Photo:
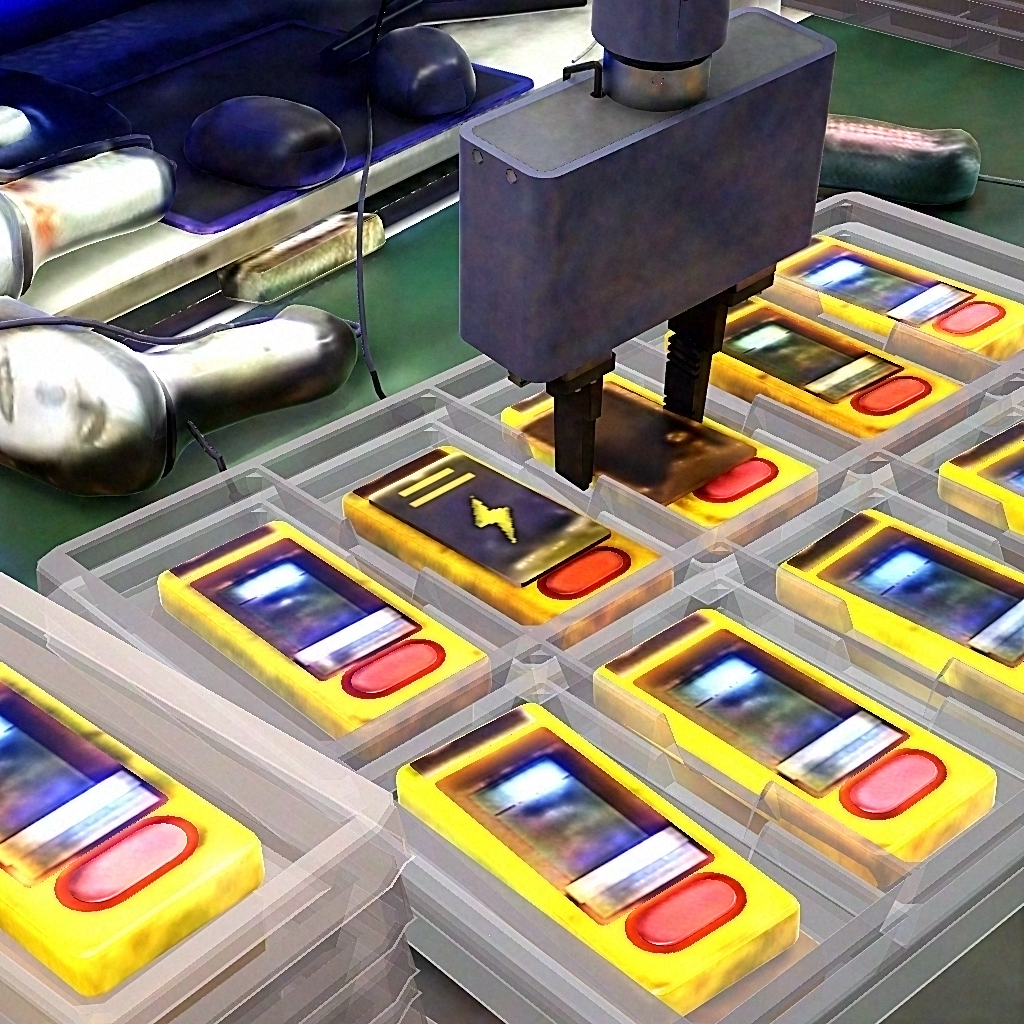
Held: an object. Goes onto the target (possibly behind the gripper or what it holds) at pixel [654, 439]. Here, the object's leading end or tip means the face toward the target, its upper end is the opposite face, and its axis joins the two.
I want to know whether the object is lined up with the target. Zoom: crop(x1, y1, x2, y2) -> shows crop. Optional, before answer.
crop(300, 110, 920, 730)
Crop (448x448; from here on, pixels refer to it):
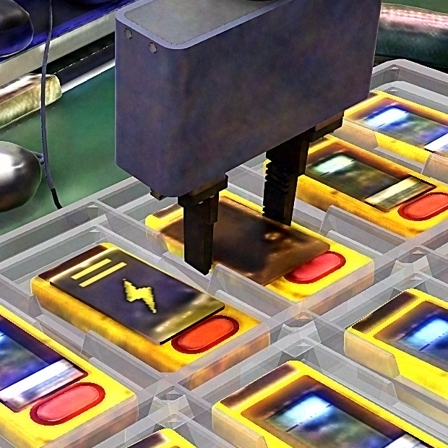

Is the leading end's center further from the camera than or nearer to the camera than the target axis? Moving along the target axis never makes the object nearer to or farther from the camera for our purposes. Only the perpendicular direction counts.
nearer

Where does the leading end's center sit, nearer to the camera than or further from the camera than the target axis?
nearer

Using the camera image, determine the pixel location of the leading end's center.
(239, 241)

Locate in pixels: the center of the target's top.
(256, 237)

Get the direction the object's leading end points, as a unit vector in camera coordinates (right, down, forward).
[0.07, 0.85, 0.53]

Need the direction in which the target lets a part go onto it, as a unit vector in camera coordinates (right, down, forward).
[0.05, 0.84, 0.53]

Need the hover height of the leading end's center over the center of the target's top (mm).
5.3

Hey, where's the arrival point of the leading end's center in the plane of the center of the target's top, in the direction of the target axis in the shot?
(239, 249)

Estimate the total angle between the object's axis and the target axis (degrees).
1.7
